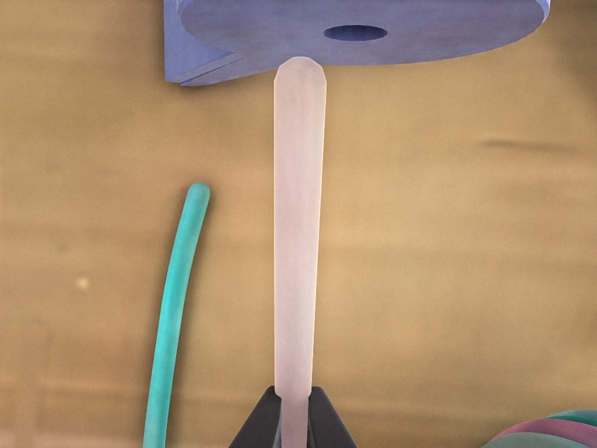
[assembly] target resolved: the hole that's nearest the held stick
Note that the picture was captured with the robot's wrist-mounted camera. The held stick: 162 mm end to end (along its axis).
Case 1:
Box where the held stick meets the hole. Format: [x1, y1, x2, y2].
[200, 0, 510, 310]
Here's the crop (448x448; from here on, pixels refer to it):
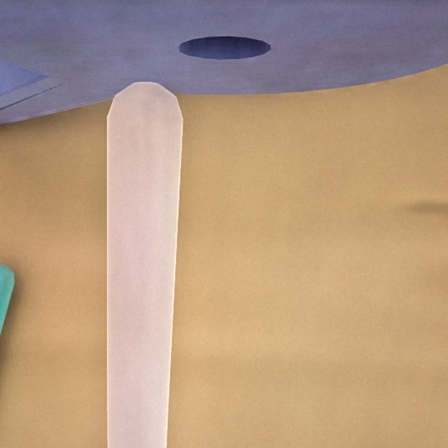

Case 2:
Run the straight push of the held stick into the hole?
Not yet. Swing the held stick's rear end 22° toward the camera, pivoting on its leading end. Move the held stick 7.9 mm right and 5.2 mm away from the camera. Then push it straight in.
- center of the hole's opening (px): (224, 48)
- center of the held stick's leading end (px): (145, 84)
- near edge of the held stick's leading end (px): (143, 90)
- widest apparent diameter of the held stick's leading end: 65 px
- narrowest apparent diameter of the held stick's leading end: 13 px
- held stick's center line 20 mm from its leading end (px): (142, 267)
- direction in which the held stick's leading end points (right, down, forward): [0.02, -0.87, -0.50]
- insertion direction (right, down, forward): [0.02, -0.99, -0.13]
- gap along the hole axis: 4.7 mm
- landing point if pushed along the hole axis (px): (146, 34)
